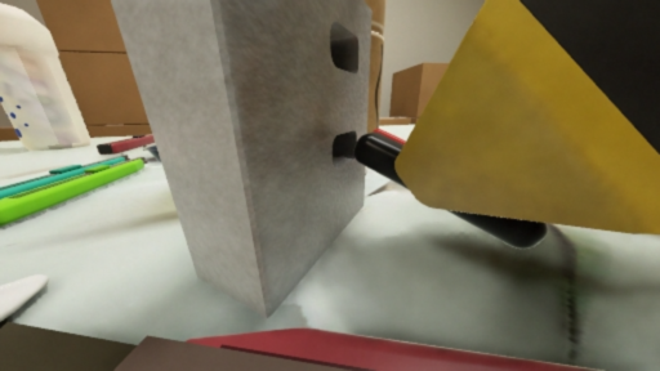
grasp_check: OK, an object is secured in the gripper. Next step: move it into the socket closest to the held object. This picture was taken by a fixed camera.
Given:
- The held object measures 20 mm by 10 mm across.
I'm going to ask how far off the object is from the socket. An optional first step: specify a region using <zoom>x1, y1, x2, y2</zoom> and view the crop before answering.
<zoom>290, 0, 660, 370</zoom>
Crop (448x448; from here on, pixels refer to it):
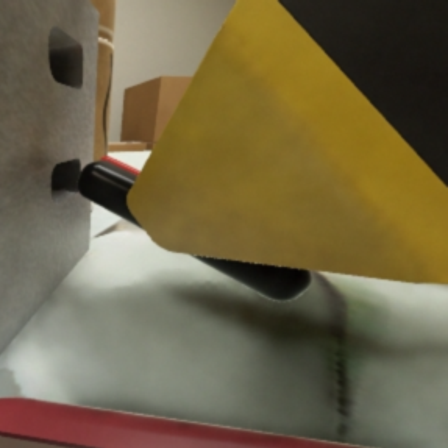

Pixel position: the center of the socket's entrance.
(67, 180)

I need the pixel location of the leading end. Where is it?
(88, 171)

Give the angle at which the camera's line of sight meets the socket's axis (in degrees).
66.5

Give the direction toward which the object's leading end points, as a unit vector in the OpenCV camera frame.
[-0.82, -0.50, 0.28]

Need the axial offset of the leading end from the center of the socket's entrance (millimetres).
5.4

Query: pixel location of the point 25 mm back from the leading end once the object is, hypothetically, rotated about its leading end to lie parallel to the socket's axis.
(185, 176)

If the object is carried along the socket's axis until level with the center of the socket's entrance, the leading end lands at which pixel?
(71, 170)

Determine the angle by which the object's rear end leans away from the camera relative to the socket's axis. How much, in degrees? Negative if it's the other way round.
+4.1

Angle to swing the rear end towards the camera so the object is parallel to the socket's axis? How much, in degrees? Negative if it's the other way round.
+4.1

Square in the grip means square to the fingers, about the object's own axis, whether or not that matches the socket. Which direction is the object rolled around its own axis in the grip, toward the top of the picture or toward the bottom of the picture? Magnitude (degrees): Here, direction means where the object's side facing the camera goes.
5.5 degrees down

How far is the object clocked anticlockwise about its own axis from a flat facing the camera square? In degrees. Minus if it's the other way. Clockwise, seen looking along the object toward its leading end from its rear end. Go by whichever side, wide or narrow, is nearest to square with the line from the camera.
+15.1

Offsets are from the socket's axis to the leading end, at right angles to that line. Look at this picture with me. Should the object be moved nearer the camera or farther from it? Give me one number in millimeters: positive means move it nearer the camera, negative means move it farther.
+2.2 mm

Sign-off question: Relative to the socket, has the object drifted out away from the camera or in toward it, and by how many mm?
Out away from the camera, 2.2 mm

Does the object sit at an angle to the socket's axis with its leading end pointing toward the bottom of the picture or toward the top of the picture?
Up

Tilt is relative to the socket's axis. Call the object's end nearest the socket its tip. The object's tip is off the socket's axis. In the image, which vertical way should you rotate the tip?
Down
